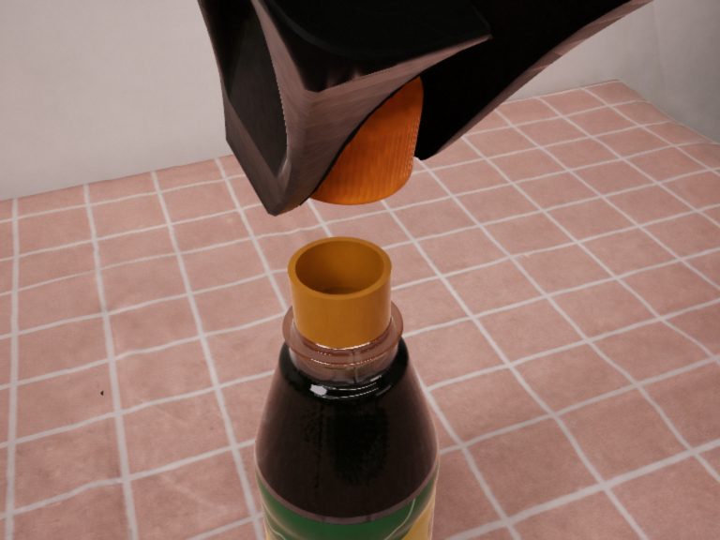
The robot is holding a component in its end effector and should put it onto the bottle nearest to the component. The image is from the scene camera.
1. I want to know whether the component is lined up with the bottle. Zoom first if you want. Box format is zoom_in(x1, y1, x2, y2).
zoom_in(180, 70, 490, 380)
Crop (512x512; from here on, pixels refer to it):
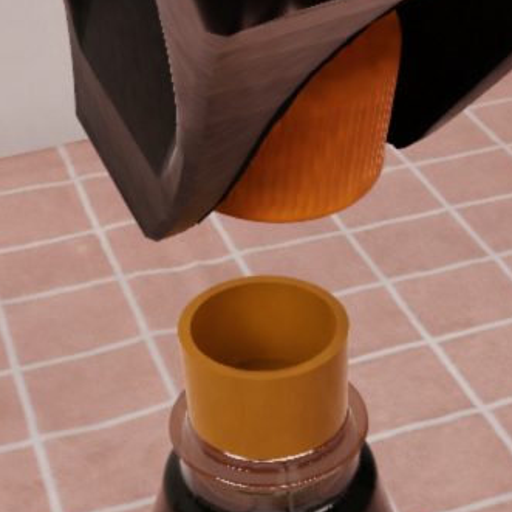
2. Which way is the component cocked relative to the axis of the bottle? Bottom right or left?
Left
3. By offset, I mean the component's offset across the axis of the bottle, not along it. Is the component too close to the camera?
Yes.
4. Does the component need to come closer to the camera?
No.
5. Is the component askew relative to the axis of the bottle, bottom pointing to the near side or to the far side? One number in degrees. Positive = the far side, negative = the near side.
11
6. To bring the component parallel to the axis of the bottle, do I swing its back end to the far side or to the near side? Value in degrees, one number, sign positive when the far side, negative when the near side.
11
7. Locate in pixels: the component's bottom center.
[265, 143]
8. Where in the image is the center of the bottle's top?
[263, 324]
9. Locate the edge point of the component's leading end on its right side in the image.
[383, 151]
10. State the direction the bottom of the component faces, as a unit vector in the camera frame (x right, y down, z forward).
[-0.12, 0.66, 0.74]
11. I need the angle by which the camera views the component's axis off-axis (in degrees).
51°
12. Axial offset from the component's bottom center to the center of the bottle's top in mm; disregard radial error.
30 mm
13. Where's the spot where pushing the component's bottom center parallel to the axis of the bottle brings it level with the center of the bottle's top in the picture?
[271, 329]
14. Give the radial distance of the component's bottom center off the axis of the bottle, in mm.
2 mm
